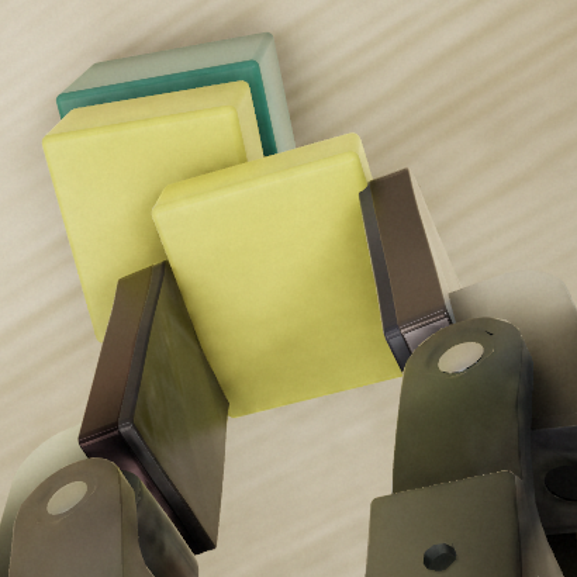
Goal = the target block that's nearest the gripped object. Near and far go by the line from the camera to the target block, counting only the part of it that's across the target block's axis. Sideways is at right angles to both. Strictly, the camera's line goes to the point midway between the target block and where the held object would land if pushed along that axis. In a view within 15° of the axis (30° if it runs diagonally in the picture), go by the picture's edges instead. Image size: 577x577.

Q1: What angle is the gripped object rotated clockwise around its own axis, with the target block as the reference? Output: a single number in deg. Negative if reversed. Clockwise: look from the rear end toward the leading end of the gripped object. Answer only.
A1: -6.8

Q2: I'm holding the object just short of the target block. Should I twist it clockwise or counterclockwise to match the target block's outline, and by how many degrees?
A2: Clockwise, 6.8 degrees.

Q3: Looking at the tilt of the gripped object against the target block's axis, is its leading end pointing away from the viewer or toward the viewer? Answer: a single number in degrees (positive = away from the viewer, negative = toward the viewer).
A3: 0.5

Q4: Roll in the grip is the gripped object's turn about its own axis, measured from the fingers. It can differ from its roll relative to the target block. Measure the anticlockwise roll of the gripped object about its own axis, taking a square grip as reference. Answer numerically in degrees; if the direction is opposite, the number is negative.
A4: -5.8

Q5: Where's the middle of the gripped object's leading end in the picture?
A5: (294, 263)

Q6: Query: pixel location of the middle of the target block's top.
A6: (162, 232)

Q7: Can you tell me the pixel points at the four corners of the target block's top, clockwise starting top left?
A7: (36, 137), (235, 104), (281, 321), (95, 347)

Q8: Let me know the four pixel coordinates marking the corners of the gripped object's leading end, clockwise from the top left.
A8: (162, 184), (358, 128), (421, 339), (237, 386)

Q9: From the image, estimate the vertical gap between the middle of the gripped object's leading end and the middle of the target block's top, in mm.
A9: 2.2 mm

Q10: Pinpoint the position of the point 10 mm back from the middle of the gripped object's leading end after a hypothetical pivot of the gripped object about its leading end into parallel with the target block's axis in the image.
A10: (288, 291)

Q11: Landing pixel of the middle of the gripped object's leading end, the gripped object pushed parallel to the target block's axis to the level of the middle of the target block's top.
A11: (295, 258)
